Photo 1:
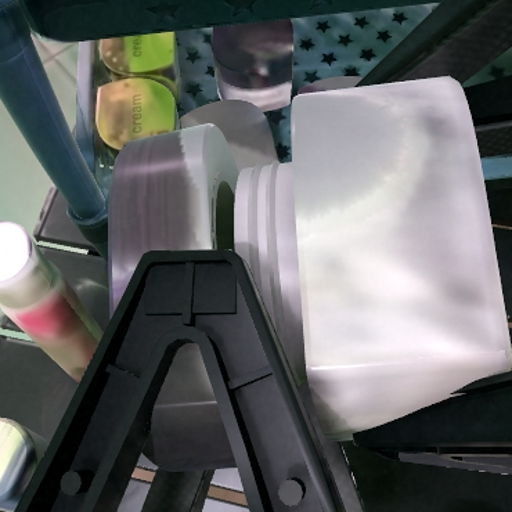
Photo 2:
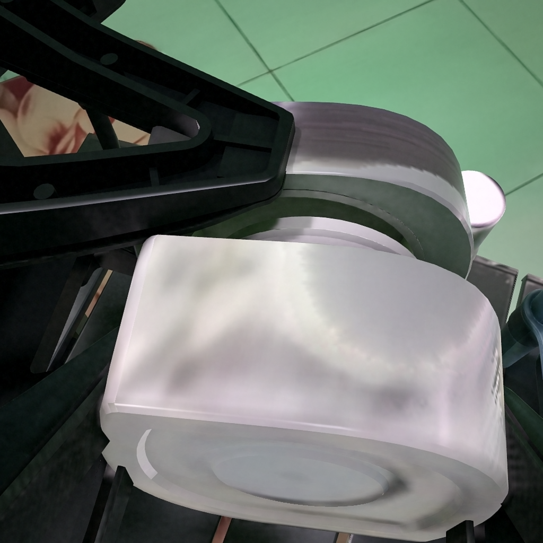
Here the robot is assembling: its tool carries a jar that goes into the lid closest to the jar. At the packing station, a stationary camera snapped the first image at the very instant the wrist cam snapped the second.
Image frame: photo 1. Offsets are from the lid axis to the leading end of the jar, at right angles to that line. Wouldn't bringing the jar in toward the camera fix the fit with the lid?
Yes
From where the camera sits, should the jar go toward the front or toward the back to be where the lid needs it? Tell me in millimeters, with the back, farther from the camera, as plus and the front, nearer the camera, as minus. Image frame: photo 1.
-1 mm
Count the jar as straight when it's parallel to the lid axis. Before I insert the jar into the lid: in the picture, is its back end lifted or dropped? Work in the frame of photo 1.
Dropped
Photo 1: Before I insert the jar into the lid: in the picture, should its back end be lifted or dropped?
Lifted
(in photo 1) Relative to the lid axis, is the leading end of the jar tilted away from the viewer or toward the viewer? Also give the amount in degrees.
2° away
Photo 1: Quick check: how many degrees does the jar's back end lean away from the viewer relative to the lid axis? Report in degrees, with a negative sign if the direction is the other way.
-2
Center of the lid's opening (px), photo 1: (243, 293)
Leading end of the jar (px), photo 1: (257, 275)
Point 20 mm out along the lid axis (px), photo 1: (365, 277)
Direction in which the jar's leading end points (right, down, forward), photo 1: [-0.97, 0.10, 0.23]
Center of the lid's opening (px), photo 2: (298, 271)
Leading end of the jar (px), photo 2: (315, 285)
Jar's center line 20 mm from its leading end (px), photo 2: (303, 399)
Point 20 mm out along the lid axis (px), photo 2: (292, 383)
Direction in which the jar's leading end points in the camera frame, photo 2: [0.13, -0.82, 0.56]
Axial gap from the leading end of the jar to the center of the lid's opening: 3 mm
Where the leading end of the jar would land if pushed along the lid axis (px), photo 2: (316, 272)
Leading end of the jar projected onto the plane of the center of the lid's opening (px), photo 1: (241, 277)
